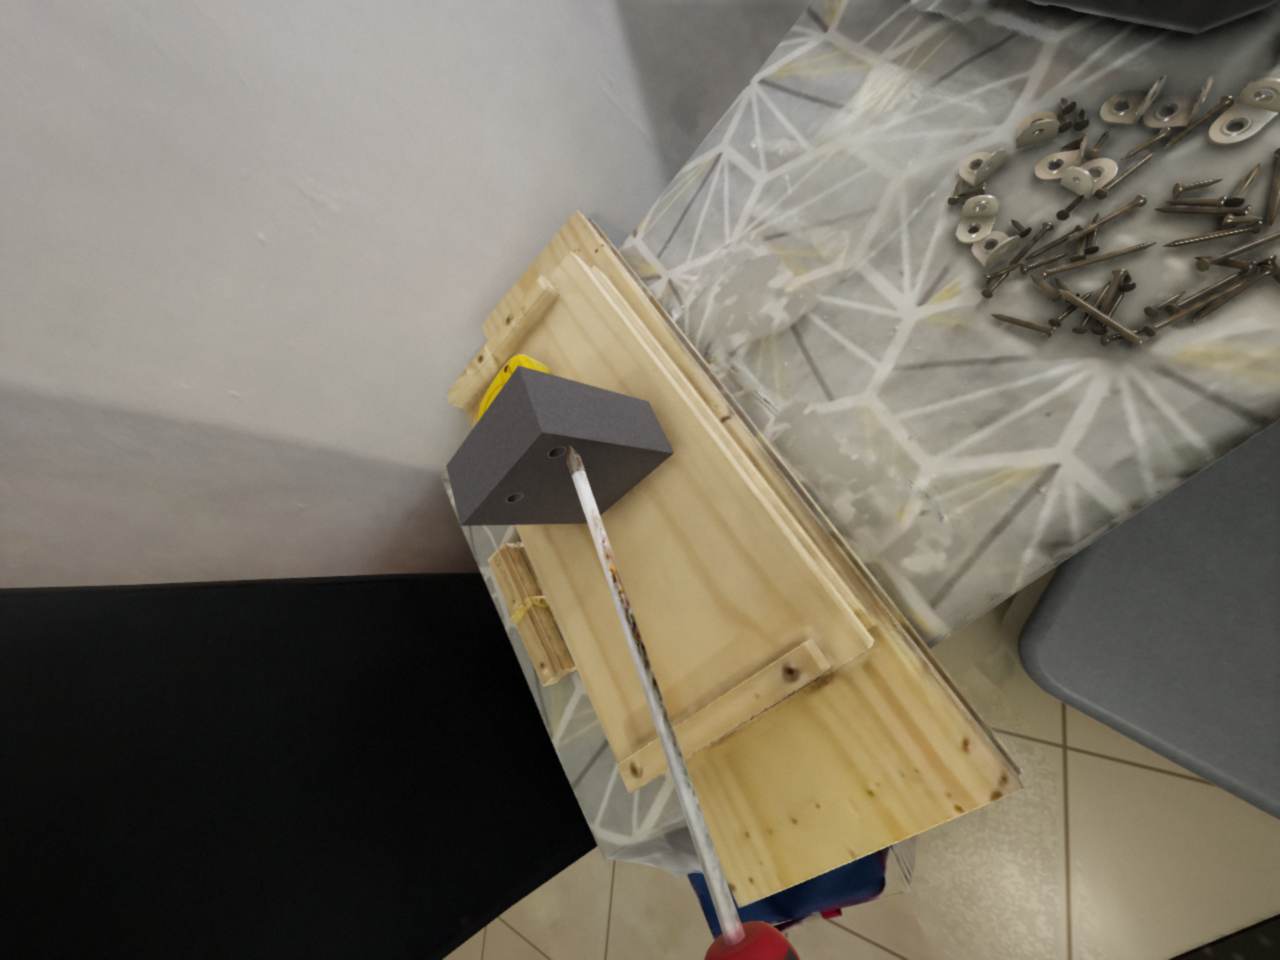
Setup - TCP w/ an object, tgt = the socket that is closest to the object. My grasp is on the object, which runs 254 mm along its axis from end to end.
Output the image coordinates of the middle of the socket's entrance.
[556, 452]
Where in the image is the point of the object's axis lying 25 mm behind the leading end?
[589, 501]
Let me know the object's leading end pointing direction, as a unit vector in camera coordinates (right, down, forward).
[-0.36, -0.80, 0.47]
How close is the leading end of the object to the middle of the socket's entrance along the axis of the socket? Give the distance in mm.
4.7 mm
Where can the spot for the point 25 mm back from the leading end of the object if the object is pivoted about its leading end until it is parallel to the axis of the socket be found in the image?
[590, 503]
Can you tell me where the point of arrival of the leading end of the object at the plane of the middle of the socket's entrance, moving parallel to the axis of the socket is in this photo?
[565, 437]
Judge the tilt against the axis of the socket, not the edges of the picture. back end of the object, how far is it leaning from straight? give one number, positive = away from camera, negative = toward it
-4°
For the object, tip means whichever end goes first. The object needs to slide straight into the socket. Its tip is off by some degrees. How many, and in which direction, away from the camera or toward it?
4 degrees, away from the camera.
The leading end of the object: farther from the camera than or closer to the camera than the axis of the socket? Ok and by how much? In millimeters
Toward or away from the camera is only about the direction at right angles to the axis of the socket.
8.4 mm closer
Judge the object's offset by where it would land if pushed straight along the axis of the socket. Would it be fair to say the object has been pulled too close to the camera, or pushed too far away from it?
pulled
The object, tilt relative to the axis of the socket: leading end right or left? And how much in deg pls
1° right
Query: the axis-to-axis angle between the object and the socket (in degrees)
4
